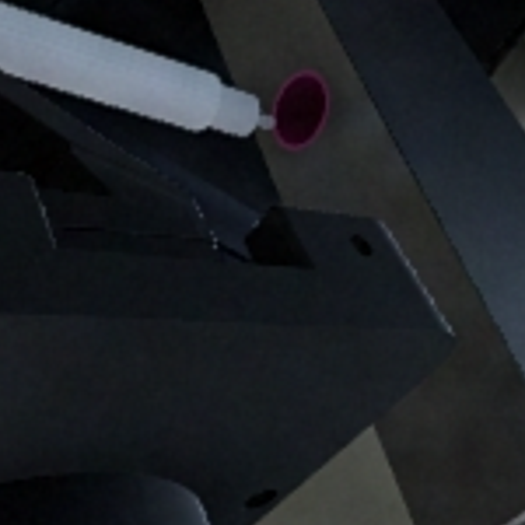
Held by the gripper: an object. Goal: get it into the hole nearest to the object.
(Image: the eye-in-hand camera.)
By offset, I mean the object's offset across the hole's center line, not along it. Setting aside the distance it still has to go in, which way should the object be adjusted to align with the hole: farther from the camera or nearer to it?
Nearer

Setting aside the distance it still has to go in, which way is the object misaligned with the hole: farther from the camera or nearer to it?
Farther

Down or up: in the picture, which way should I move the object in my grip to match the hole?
up

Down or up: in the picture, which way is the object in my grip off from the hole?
down

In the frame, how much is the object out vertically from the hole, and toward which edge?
4.5 mm, toward the bottom edge
